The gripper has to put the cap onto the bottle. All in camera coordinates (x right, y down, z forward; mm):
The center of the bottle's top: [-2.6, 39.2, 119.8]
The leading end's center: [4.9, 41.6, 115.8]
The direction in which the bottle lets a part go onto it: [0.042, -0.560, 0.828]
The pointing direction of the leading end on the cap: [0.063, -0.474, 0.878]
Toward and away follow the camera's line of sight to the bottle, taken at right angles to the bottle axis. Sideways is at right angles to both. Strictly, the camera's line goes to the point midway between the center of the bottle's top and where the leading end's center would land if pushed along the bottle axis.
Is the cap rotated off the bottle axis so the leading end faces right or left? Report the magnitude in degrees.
1.3° right
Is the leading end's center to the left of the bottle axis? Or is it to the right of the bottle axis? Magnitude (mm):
7.6 mm right
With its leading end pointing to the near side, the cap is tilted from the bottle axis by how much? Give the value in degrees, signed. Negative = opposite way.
-5.7
